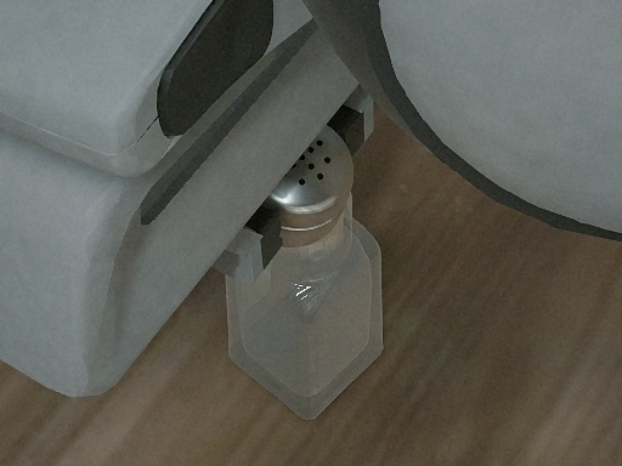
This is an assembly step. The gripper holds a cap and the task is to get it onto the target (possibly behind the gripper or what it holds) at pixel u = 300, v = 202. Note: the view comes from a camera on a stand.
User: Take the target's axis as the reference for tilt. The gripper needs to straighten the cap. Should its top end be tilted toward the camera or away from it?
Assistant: away
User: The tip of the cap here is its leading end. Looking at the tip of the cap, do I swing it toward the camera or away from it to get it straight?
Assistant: Toward
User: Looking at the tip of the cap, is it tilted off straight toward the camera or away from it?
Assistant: Away
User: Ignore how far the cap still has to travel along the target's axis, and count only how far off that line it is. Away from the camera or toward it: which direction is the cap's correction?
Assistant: Away from the camera.
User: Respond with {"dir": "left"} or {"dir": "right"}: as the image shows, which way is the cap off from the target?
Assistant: {"dir": "left"}
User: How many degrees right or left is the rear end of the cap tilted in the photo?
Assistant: 12° right.
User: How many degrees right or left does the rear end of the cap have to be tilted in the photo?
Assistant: 12° left.
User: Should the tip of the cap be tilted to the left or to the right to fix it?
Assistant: The tip should be tilted to the right.
